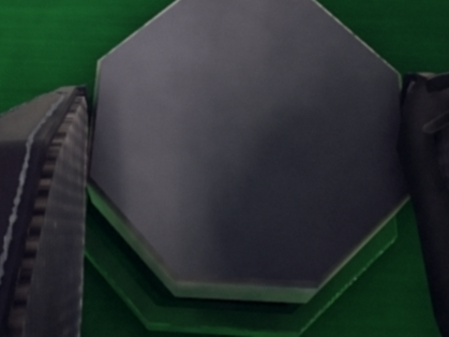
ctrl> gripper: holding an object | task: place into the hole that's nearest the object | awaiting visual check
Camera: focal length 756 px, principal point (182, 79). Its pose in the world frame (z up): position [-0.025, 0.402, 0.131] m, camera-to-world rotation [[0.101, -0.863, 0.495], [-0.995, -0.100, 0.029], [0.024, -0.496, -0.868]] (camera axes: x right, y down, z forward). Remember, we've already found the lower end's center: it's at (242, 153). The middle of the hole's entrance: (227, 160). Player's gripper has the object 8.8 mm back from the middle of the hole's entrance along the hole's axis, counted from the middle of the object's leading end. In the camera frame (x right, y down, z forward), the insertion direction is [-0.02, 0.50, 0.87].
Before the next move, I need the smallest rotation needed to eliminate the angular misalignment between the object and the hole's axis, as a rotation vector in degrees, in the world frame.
[1, 4, 0]
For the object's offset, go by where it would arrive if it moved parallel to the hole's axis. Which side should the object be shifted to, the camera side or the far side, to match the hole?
The far side, 2.3 mm.
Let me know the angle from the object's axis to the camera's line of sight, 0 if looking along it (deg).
21
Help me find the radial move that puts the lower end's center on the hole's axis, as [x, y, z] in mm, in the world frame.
[2.5, 1.8, 0.0]
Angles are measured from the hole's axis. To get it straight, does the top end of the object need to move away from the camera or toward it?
Away
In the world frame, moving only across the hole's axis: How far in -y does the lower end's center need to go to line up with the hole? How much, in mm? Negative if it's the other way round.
-1.8
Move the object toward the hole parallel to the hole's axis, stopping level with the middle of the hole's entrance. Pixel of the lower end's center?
(237, 175)
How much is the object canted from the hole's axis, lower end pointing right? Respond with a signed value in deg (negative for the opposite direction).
0
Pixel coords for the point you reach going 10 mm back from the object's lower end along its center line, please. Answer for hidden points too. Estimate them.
(247, 128)
